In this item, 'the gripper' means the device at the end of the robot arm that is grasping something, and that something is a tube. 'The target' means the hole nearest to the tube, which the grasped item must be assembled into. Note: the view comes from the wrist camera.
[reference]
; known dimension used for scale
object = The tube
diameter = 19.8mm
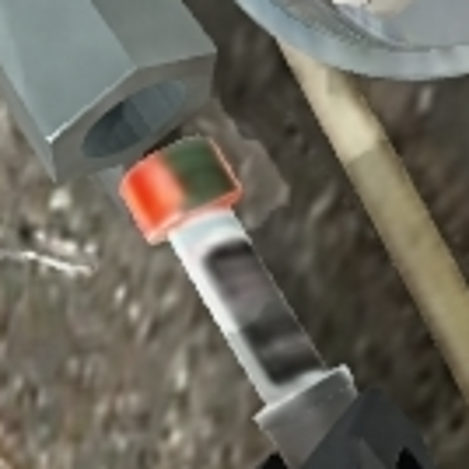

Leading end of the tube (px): (163, 160)
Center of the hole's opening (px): (134, 120)
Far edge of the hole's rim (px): (146, 137)
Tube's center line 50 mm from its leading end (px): (299, 390)
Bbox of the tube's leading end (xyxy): [116, 131, 209, 187]
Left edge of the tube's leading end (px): (117, 186)
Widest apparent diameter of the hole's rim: 124 px
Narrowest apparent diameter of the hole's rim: 44 px
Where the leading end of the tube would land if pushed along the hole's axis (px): (144, 131)
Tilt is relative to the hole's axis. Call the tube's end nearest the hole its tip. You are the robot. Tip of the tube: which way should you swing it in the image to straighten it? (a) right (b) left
b
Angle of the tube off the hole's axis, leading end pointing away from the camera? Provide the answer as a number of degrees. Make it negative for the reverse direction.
-5
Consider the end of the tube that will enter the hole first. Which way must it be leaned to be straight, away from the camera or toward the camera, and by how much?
Away from the camera, 5°
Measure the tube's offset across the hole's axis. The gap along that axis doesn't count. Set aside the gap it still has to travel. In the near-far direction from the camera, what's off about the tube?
It's too far from the camera.
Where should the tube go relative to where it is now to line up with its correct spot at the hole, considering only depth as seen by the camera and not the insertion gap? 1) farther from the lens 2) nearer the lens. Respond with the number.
2
